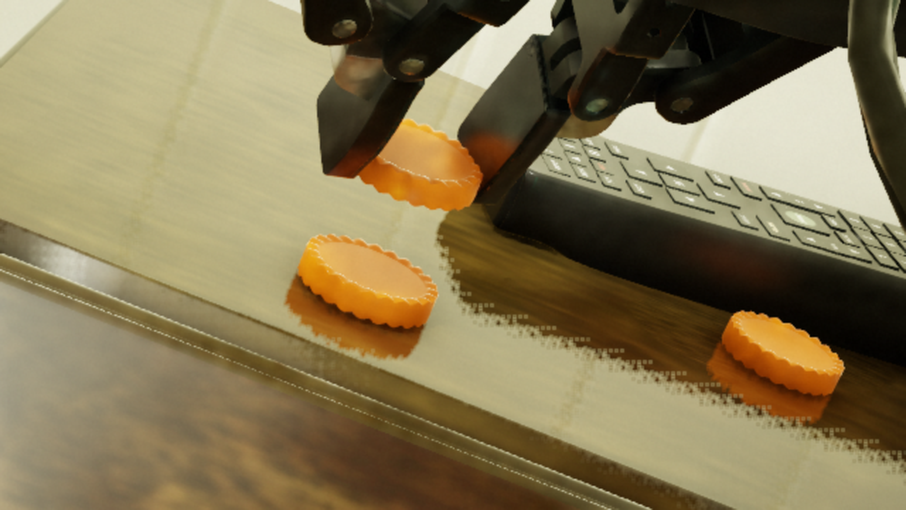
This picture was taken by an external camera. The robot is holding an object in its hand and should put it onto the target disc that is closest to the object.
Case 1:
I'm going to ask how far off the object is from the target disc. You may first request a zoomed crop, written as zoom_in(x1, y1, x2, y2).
zoom_in(240, 50, 530, 340)
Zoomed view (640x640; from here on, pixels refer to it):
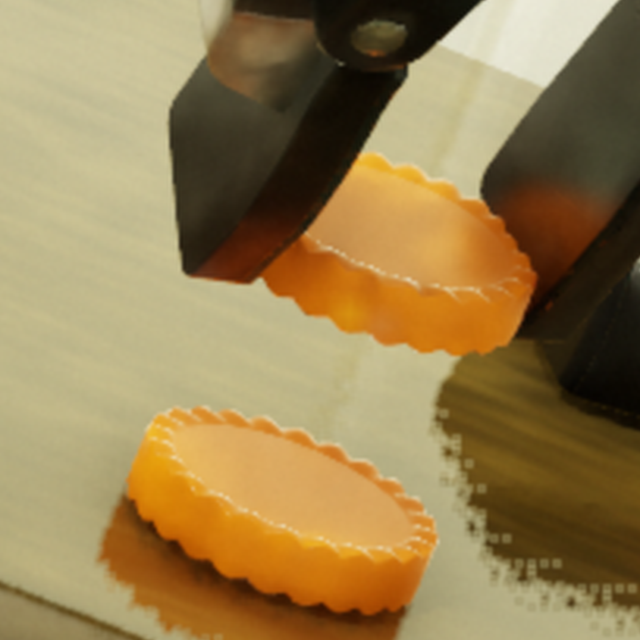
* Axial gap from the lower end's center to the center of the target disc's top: 23 mm
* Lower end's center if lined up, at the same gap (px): [377, 284]
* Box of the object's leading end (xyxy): [219, 197, 515, 358]
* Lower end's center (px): [368, 276]
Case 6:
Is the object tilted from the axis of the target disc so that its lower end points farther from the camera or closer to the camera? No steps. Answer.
Farther
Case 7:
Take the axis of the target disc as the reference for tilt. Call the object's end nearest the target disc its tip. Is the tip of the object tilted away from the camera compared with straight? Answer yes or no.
yes
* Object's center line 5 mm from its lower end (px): [385, 233]
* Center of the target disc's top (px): [295, 479]
